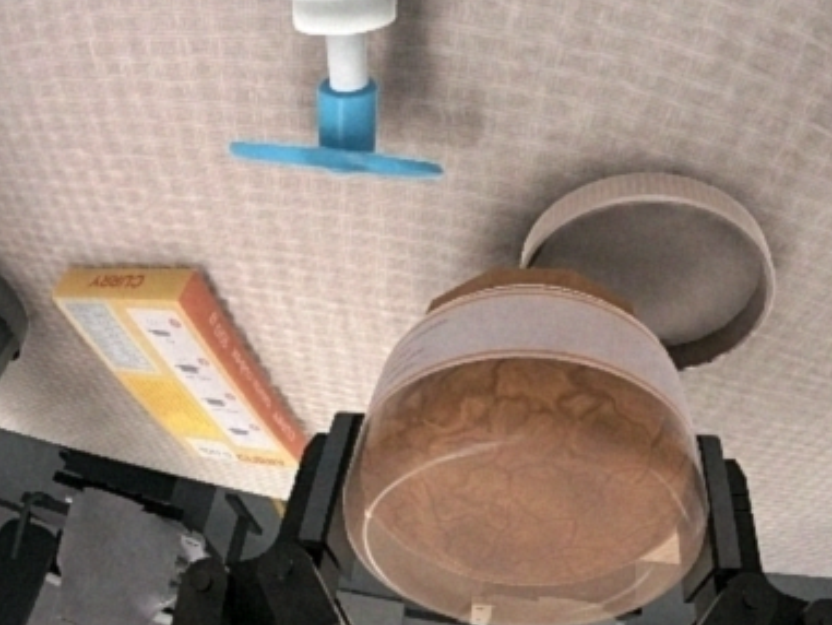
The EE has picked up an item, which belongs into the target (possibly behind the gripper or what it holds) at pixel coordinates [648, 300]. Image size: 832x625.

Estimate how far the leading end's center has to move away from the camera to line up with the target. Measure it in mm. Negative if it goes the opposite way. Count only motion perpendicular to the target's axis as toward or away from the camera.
-5.3
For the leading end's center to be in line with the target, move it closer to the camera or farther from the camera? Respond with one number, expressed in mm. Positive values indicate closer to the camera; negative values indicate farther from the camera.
5.3
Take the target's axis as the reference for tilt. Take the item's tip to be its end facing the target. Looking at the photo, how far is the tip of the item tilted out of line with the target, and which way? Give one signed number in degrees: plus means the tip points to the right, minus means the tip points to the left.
-4°
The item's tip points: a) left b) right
a
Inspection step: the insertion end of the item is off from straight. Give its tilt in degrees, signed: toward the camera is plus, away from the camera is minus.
-15°
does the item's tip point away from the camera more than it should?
yes
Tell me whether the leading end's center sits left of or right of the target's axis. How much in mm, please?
Left, 35.4 mm
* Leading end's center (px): [531, 378]
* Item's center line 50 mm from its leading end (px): [524, 514]
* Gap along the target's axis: 28.3 mm
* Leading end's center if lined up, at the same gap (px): [652, 372]
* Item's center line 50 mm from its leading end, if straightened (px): [514, 539]
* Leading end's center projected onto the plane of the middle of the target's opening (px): [538, 309]
